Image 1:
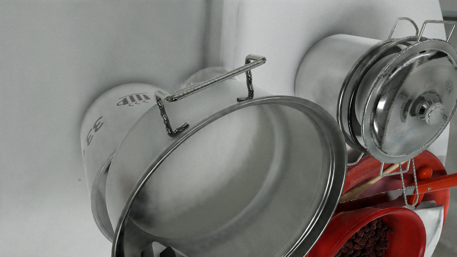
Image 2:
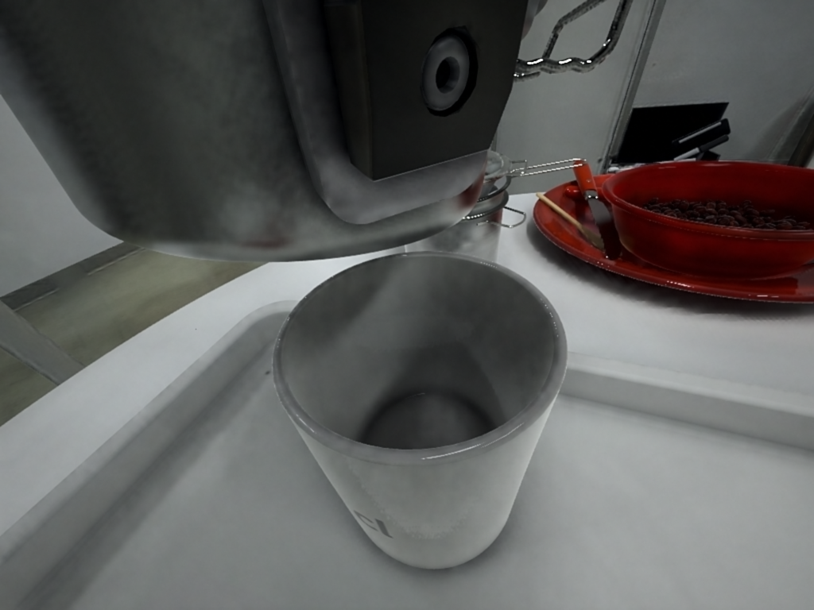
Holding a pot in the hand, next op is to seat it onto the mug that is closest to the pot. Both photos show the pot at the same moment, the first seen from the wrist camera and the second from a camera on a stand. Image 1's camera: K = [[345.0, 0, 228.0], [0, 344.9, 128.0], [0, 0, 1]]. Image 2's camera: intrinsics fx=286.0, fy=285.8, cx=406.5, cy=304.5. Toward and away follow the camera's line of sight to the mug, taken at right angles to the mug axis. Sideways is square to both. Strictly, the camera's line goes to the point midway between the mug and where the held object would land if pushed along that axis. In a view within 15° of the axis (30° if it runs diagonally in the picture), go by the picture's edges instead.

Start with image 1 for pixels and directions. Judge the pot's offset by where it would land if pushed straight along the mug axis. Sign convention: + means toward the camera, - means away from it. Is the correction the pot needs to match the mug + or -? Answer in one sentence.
The correction is -.
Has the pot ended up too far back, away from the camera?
No
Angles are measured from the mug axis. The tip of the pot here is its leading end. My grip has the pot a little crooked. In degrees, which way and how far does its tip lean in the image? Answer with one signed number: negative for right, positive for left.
3°
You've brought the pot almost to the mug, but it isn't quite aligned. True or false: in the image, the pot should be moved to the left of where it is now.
True
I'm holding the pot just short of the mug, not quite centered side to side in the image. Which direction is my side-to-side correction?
Leftward.
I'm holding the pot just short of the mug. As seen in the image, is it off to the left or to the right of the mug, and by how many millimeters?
To the right, 21 mm
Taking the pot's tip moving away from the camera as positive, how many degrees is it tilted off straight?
-9°
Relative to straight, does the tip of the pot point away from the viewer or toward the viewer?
toward
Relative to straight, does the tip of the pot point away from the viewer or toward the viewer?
toward
